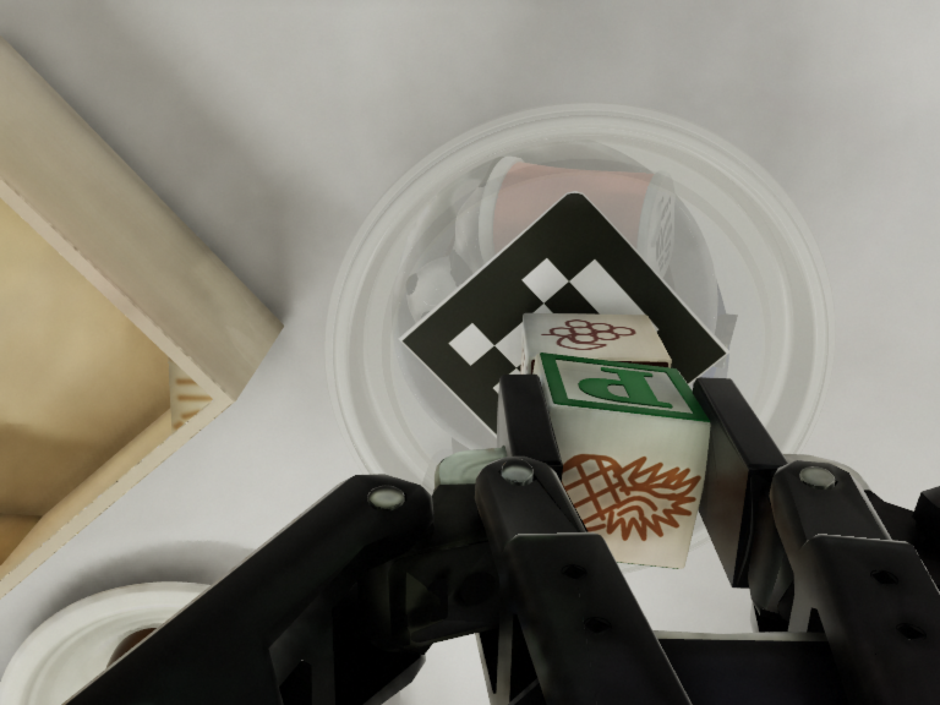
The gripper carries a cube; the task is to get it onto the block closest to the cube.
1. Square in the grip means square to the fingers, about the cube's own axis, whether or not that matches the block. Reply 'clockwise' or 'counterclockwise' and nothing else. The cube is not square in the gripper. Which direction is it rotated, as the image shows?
clockwise

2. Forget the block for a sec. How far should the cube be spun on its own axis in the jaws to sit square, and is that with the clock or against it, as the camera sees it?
6 degrees against the clock

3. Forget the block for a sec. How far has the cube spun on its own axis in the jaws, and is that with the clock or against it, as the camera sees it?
6 degrees with the clock

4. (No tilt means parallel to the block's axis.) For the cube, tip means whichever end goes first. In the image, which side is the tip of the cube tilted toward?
Left

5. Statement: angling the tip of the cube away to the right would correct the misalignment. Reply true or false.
true

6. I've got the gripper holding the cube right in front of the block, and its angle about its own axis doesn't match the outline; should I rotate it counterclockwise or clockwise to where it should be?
Rotate it 7° counterclockwise.

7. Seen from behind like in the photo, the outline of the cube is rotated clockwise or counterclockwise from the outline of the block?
clockwise

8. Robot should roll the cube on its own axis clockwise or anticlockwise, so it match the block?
anticlockwise

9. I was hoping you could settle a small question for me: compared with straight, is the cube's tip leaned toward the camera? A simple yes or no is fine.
No

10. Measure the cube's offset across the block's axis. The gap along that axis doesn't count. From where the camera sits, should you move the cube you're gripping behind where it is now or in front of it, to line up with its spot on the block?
Behind

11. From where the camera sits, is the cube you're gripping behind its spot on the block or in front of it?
In front

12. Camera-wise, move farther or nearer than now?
Farther
